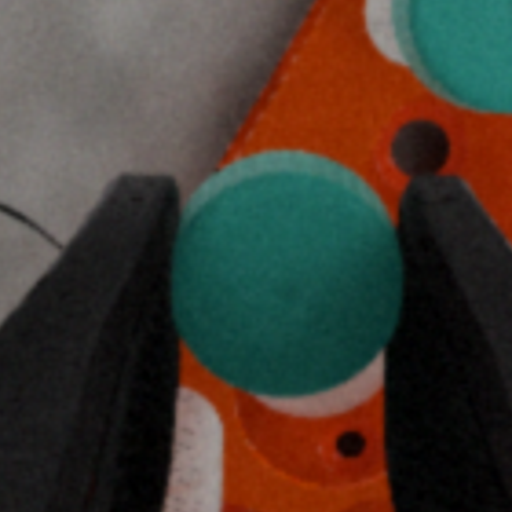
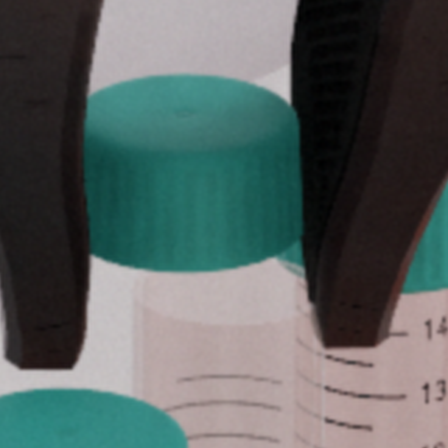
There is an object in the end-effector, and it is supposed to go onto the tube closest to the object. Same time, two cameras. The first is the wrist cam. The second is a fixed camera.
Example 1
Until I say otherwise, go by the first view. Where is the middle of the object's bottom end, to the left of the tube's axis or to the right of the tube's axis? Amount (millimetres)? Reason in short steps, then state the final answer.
Leading end at (284, 262), tube at (314, 335)
Gap along the axis ≈ 3.0 mm
Pushed straight on, it lands at (283, 256)
Its miss has a component of 31.3 px to the left
Scale that way ≈ 10.51 px/mm
Offset = 31.3 / 10.51 = 3.0 mm
Final answer: 3.0 mm left

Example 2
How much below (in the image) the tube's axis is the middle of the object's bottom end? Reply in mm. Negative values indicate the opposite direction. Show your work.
Leading end at (284, 262), tube at (314, 335)
Gap along the axis ≈ 3.0 mm
Pushed straight on, it lands at (283, 256)
Its miss has a component of 79.2 px toward the top of the picture
Scale that way ≈ 10.12 px/mm
Offset = 79.2 / 10.12 = 7.8 mm
Final answer: -7.8
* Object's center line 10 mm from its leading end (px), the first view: (286, 288)
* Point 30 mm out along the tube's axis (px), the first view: (335, 434)
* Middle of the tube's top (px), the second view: (229, 288)
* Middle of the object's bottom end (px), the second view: (184, 225)
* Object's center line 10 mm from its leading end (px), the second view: (184, 120)
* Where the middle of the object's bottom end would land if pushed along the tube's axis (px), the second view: (183, 257)

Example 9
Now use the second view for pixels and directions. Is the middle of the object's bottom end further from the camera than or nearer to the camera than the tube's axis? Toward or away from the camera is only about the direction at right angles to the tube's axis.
Further
